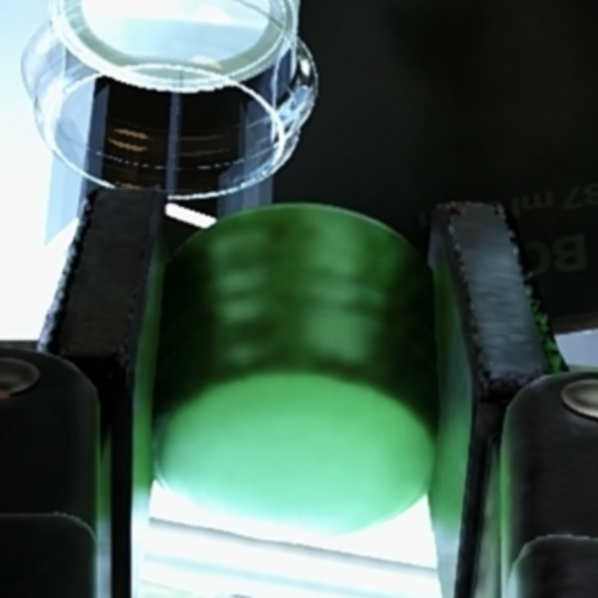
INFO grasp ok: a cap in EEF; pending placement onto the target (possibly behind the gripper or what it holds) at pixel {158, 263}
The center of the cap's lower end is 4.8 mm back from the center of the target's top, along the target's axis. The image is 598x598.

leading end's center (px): [298, 301]
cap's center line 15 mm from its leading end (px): [295, 435]
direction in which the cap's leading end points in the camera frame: [0.01, -0.75, 0.66]
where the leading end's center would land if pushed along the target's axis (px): [299, 254]
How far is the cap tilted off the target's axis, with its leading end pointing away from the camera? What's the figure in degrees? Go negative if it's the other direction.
15
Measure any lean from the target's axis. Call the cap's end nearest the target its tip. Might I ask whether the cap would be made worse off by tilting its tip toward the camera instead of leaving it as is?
No
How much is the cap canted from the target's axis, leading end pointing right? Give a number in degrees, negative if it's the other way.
1
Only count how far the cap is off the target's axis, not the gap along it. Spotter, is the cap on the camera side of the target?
Yes
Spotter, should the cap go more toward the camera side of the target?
No
